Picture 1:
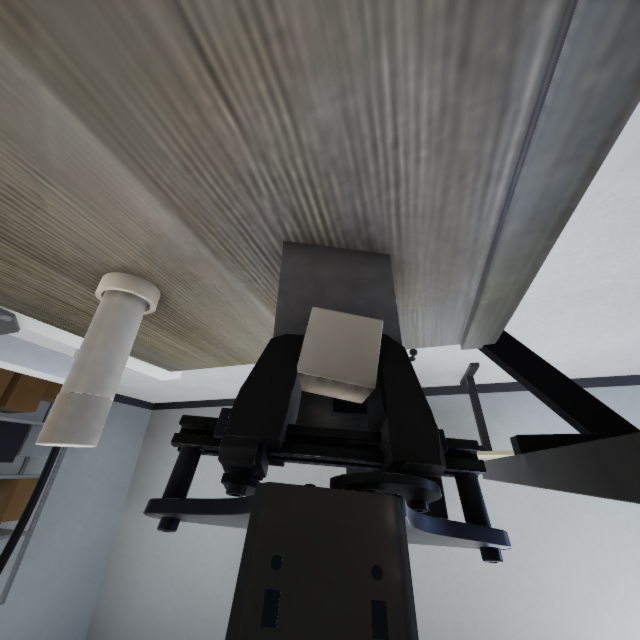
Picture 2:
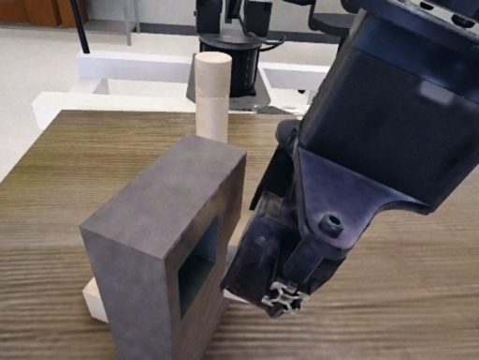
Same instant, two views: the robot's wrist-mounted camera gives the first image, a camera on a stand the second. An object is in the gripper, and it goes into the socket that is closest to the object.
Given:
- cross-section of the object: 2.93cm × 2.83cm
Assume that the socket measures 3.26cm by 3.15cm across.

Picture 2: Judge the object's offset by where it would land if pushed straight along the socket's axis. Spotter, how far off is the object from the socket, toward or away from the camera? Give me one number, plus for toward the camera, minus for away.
-12.6 mm

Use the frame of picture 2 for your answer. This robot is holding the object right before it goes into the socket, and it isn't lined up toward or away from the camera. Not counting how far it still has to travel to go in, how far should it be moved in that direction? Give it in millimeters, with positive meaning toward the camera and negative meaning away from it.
+12.6 mm

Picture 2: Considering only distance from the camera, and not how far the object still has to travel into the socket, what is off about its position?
It is too far from the camera

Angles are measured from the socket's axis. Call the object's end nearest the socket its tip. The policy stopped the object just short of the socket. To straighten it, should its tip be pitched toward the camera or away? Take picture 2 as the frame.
Its tip should be pitched away from the camera.

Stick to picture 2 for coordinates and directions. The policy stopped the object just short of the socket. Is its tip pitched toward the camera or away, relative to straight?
Its tip is pitched toward the camera.

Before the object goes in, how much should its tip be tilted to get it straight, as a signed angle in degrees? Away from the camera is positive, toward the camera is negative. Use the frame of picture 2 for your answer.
+3°

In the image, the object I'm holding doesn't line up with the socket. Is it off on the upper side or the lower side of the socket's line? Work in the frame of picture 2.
upper

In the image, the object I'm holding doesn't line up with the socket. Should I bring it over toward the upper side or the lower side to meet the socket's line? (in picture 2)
lower

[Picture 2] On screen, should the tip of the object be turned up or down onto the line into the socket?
up
